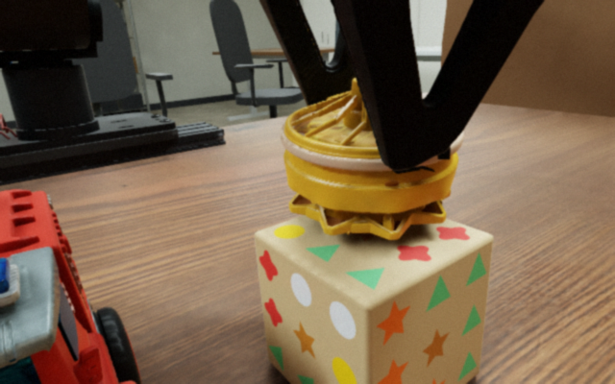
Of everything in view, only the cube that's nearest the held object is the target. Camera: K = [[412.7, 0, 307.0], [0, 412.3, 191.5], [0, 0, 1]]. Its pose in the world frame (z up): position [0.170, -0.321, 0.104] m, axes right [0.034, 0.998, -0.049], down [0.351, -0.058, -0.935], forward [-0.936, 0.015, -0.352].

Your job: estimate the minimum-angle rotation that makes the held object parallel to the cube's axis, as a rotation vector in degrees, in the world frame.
[1, -6, 0]
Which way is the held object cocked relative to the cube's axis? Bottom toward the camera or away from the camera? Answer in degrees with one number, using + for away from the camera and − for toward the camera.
6
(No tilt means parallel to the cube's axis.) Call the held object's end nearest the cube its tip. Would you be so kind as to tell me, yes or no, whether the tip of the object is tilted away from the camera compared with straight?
Yes
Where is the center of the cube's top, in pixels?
x=369, y=231
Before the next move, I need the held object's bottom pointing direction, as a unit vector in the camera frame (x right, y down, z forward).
[0.03, 0.89, 0.45]
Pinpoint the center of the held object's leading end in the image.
x=367, y=196
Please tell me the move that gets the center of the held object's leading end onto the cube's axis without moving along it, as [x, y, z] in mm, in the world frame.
[12.0, -1.5, 0.0]
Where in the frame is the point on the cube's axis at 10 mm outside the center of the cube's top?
x=369, y=199
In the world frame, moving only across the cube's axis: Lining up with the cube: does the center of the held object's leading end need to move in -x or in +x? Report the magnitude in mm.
+x, 12.0 mm
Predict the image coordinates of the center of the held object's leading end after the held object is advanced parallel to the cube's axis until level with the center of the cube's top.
x=367, y=214
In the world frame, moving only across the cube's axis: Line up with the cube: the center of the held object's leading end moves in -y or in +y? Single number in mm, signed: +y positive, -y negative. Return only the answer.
-1.5
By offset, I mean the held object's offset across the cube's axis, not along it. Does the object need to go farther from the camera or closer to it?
Closer to the camera, by 12.0 mm.
